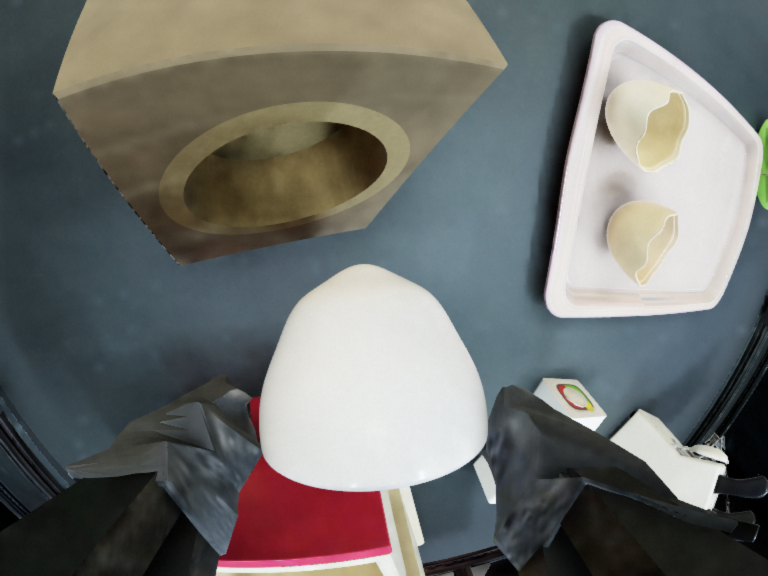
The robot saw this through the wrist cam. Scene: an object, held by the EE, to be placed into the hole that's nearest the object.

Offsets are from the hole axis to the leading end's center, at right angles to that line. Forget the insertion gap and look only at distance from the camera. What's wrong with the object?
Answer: Too close to the camera.
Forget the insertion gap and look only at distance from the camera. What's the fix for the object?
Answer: Move it away from the camera.
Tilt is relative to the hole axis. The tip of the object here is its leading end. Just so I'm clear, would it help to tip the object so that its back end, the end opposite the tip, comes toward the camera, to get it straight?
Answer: Yes
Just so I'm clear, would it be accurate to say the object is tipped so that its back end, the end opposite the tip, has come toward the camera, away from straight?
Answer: No
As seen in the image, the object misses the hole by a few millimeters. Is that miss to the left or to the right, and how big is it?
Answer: To the right, 10 mm
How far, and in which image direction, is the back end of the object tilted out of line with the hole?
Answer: 11° to the left
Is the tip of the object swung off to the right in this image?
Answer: Yes.
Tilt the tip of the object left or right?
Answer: Left
